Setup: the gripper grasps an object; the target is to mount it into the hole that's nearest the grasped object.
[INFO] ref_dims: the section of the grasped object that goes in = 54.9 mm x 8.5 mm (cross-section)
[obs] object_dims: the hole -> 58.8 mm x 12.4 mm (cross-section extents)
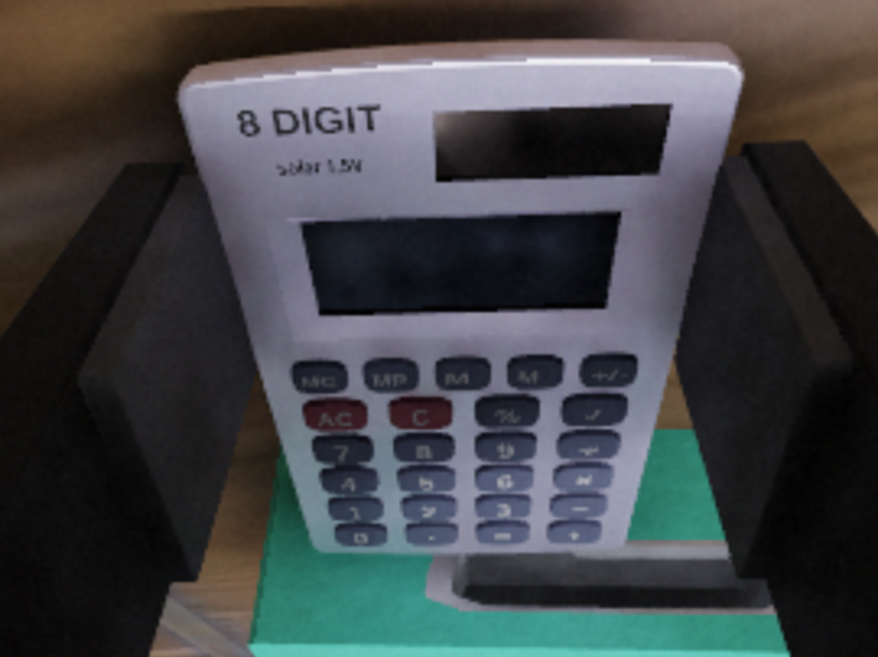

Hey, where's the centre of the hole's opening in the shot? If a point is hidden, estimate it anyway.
(618, 575)
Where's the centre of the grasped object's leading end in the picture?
(467, 541)
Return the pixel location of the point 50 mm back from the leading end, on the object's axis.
(462, 334)
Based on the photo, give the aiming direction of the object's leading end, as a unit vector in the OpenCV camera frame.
[0.05, 0.59, 0.81]
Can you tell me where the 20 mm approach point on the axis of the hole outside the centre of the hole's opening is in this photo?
(635, 520)
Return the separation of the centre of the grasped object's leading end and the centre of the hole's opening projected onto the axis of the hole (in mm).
2.0 mm
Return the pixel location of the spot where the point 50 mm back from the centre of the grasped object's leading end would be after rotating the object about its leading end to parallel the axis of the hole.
(458, 359)
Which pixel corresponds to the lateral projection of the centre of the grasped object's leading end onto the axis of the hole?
(620, 570)
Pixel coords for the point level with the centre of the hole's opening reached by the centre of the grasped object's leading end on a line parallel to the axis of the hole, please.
(467, 546)
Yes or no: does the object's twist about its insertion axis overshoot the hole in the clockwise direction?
No
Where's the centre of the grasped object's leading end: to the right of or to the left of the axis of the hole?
Left
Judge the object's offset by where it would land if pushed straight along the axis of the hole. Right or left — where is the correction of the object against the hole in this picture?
Right
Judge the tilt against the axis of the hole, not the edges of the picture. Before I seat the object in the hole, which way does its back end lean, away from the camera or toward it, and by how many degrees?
Away from the camera, by 5 degrees.
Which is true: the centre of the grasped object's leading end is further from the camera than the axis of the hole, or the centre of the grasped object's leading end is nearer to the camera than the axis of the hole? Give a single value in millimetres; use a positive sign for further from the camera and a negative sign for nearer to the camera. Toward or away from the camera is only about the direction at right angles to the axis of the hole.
1.9
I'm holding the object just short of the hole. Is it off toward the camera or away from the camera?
It's off away from the camera.
